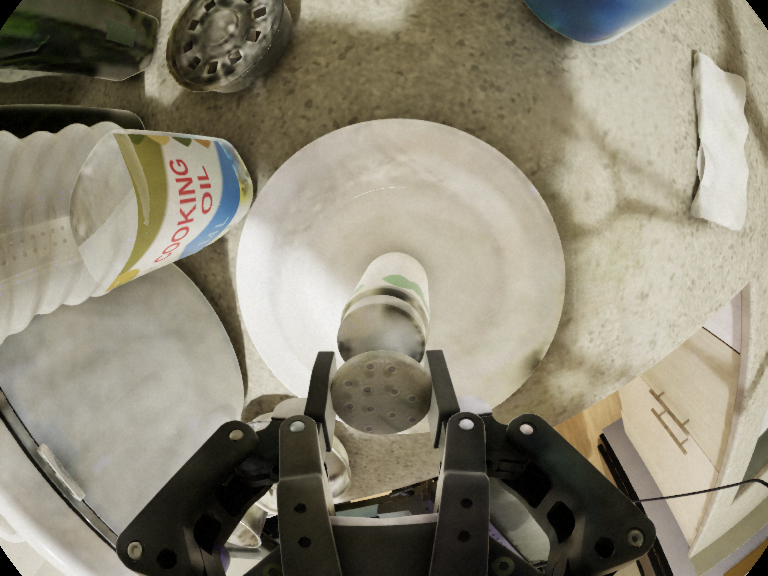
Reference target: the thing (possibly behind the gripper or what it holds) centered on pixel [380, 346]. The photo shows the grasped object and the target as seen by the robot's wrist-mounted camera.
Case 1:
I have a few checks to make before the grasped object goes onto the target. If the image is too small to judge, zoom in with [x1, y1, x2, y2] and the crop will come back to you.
[260, 250, 470, 460]
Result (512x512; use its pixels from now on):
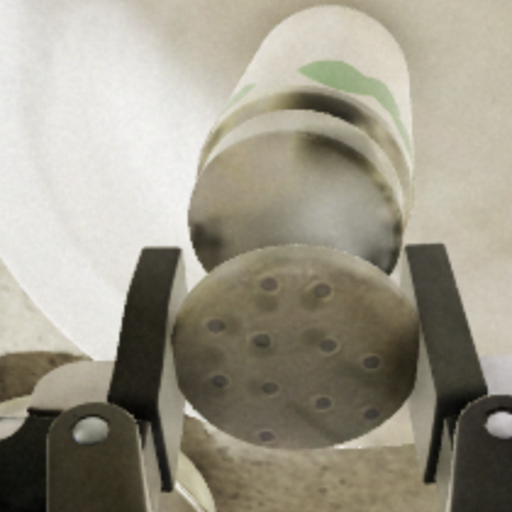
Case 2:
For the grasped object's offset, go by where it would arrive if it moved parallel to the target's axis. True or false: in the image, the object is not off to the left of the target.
True
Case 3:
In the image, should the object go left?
Yes
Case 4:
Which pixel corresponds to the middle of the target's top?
[292, 234]
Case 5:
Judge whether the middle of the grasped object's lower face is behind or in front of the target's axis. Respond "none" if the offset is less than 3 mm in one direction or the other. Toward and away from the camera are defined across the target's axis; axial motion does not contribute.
behind
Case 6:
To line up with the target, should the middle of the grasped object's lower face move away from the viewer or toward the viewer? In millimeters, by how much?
toward, 3.8 mm
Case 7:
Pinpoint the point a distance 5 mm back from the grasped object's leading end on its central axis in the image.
[296, 366]
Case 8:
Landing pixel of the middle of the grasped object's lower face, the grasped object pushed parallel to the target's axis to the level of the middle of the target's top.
[313, 256]
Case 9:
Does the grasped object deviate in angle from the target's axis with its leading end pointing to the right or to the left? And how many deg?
left, 7 degrees
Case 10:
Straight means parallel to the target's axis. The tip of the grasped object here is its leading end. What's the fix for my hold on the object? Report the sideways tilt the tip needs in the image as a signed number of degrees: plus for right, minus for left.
7°
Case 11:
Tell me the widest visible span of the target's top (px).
218 px
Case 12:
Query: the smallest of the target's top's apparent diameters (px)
188 px
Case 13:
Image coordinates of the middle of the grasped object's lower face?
[296, 346]
